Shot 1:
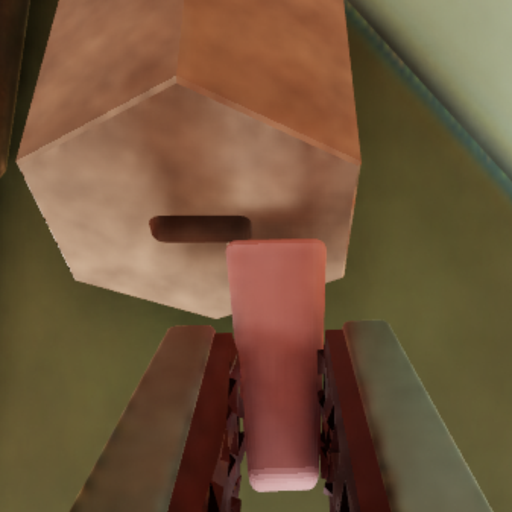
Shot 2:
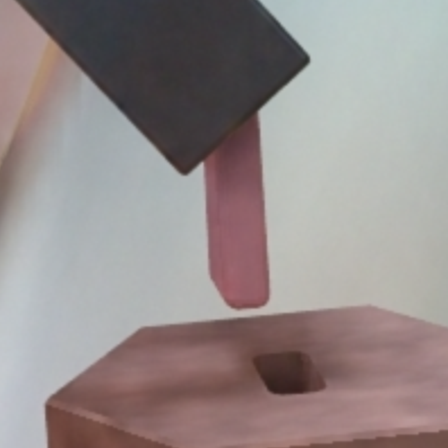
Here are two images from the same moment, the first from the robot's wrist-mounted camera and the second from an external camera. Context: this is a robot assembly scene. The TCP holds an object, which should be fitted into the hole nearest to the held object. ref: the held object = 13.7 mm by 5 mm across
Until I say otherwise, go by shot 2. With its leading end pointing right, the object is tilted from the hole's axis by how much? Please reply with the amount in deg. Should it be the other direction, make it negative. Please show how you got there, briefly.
Leading end at (240, 296)
10 mm back along its center line: (235, 204)
If it were straight, that would be at (234, 205)
The difference has a component of 0.3 px right
At about 9.52 px/mm, that's 0.3 / 9.52 = 0.0 mm
Its rear end leans asin(0.0 / 10) = 0° that way
Answer: 0
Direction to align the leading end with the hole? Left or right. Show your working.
Leading end at (240, 296), hole at (288, 373)
Gap along the axis ≈ 5.6 mm
Pushed straight in, it lands at (243, 346)
Its miss has a component of 44.1 px left
Scale that way ≈ 9.52 px/mm
Offset = 44.1 / 9.52 = 4.6 mm
Answer: Right
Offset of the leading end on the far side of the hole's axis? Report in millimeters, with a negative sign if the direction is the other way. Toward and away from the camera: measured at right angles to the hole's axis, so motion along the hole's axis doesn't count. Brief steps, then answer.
Shot 2: leading end at (240, 296), hole at (288, 373)
Shot 1: leading end at (275, 246), hole at (201, 229)
Let g be the gap along the axis, d the offset away from shot 2's camera, and s the offset to the right in shot 2
s ≈ -4.6 mm
In shot 2 it looks 8.5 mm out along the axis: 0.95 g + 0.3 d = 8.5
In shot 1 it looks 10.3 mm across the axis (right is positive): 1.0 d = 10.3
Solving: g = 5.7 mm, d = 10.3 mm
Answer: 10.3
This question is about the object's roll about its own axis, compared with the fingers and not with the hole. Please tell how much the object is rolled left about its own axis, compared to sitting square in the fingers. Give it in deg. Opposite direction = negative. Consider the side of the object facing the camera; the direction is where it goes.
1
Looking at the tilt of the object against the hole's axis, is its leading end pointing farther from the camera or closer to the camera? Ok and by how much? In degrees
1 deg closer
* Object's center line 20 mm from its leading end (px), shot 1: (280, 375)
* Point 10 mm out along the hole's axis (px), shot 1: (198, 285)
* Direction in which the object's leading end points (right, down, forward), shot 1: [-0.05, -0.87, 0.49]
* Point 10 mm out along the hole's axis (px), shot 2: (283, 281)
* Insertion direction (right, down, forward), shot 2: [0.05, 0.95, 0.31]
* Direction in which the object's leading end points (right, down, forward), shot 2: [0.04, 0.96, 0.29]
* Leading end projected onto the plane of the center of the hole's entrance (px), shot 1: (275, 215)
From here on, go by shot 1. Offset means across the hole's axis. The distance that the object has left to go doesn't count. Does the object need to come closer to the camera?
No.
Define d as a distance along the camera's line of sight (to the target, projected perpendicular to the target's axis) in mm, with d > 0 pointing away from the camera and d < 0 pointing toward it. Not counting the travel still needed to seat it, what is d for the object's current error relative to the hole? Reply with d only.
-3.9
